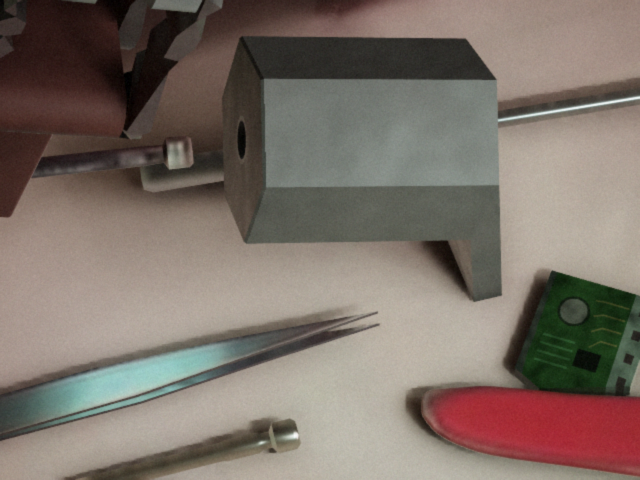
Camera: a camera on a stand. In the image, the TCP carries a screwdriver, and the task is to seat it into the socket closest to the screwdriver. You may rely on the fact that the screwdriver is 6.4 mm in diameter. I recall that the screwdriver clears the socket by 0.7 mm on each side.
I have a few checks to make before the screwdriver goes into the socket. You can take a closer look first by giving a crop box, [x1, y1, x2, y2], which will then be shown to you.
[10, 30, 330, 350]
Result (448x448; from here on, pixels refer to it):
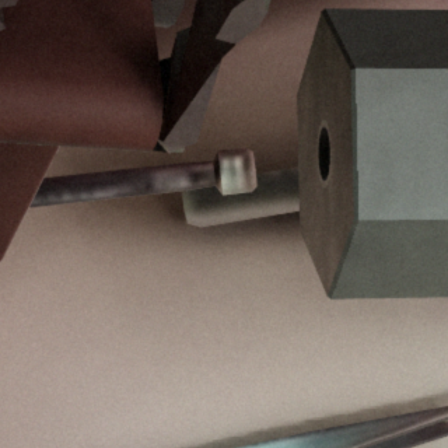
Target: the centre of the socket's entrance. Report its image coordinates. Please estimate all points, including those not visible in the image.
(324, 153)
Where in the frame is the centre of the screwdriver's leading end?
(254, 169)
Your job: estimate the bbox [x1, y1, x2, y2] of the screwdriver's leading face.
[252, 146, 257, 191]
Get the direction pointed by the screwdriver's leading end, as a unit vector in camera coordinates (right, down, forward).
[0.99, -0.11, 0.09]
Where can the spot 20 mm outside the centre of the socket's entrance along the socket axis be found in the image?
(186, 154)
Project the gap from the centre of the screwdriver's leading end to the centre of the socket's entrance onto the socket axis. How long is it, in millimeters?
10.5 mm
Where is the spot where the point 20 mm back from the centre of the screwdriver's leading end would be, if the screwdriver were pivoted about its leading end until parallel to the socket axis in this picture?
(115, 169)
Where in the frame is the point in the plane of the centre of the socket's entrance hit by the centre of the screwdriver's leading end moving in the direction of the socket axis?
(326, 168)
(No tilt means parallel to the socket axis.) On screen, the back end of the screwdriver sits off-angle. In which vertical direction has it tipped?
Down
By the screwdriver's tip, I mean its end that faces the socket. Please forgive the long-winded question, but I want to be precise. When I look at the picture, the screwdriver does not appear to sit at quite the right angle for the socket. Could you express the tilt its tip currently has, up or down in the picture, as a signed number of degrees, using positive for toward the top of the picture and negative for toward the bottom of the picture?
+6.0°
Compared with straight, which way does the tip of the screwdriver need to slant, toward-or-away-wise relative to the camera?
Away from the camera
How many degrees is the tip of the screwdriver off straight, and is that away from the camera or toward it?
9.4°, toward the camera
